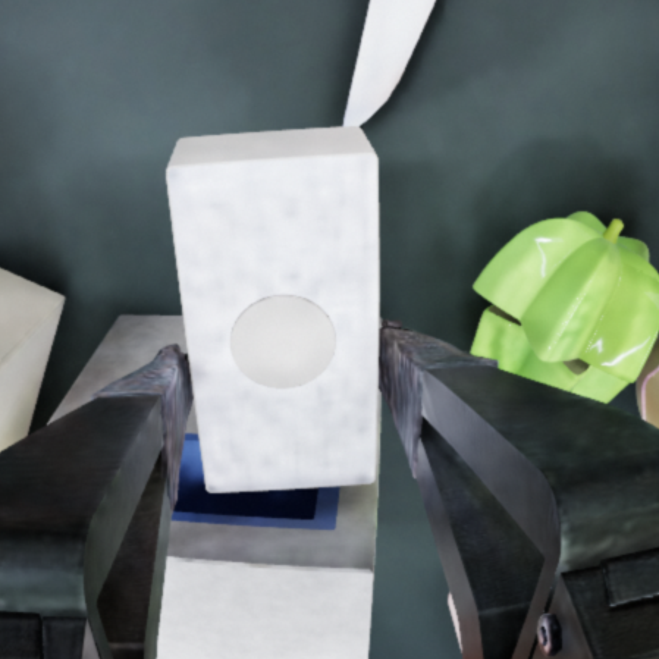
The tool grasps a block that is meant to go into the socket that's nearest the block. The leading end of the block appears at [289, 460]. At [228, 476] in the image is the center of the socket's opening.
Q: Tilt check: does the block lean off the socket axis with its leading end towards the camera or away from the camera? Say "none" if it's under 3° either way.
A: none
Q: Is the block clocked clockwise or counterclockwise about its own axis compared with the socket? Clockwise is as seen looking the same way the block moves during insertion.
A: Counterclockwise
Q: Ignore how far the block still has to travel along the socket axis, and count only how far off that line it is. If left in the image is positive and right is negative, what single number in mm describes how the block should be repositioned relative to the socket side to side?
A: +14 mm
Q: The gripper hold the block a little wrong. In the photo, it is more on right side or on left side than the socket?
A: Right side
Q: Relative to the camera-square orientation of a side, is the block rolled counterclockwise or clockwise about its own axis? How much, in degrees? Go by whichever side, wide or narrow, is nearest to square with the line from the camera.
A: 0°
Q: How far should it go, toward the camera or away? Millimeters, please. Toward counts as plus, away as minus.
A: -3 mm
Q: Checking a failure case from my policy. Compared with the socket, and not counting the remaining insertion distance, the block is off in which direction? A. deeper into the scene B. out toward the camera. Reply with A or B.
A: B
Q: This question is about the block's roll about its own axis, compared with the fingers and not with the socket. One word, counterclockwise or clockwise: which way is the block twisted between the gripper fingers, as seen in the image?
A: clockwise
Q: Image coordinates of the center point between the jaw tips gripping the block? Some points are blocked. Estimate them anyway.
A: [283, 350]
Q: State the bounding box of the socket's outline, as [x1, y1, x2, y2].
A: [125, 438, 324, 519]
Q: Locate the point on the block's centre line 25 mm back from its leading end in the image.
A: [284, 365]
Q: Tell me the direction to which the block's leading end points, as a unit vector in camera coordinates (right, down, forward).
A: [0.08, 0.90, 0.42]
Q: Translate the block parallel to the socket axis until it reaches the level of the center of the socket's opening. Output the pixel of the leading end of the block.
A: [290, 479]
